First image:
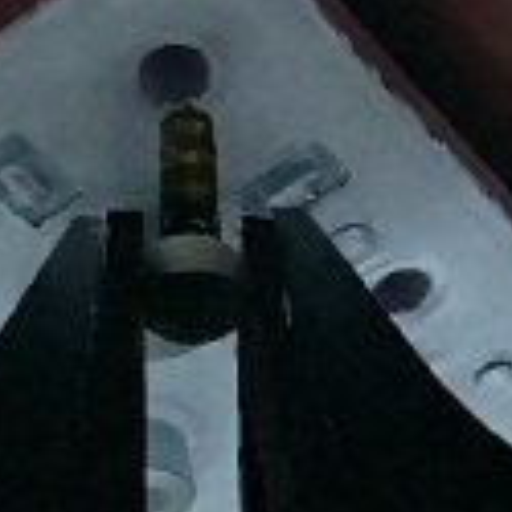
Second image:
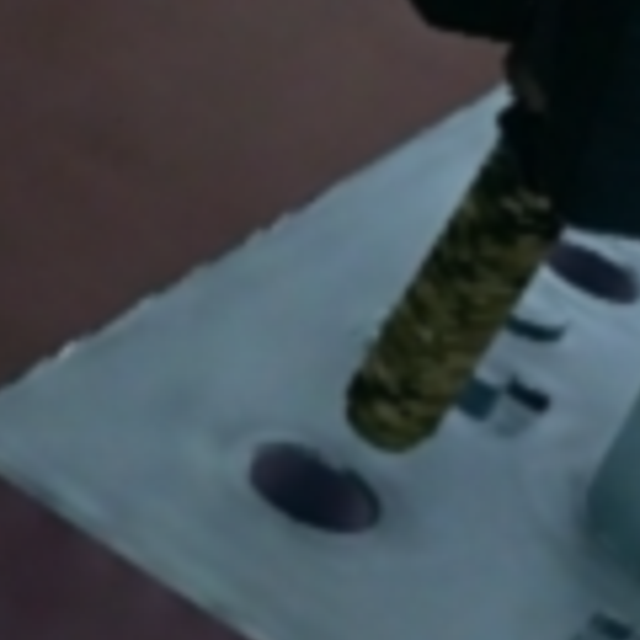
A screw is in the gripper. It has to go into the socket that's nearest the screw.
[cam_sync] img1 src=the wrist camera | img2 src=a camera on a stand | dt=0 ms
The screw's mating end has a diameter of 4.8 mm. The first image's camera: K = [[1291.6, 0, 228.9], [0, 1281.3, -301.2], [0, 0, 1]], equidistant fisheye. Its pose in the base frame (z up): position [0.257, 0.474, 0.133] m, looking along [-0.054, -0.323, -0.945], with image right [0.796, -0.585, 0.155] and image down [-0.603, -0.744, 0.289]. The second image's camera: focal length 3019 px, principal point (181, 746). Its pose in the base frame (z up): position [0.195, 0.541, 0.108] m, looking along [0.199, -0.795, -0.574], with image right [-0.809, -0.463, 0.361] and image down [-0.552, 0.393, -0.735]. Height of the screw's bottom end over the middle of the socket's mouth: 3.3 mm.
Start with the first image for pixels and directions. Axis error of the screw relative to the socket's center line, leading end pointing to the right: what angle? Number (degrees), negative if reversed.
6

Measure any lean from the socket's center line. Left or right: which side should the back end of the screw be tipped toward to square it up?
Right

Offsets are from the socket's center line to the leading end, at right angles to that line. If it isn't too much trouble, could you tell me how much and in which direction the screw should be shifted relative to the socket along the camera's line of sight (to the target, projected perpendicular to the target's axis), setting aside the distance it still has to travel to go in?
2.8 mm toward the camera

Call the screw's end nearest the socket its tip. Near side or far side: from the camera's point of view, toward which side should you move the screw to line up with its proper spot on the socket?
Near side
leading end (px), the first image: (186, 119)
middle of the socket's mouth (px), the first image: (173, 75)
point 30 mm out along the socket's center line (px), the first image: (223, 299)
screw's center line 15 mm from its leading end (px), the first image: (189, 227)
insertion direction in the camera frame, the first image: [-0.15, -0.29, 0.94]
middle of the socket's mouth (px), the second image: (312, 487)
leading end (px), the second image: (378, 429)
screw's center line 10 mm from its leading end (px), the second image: (474, 275)
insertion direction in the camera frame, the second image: [-0.36, 0.74, 0.57]
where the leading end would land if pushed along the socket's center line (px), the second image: (351, 481)
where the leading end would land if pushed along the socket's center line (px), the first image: (181, 99)
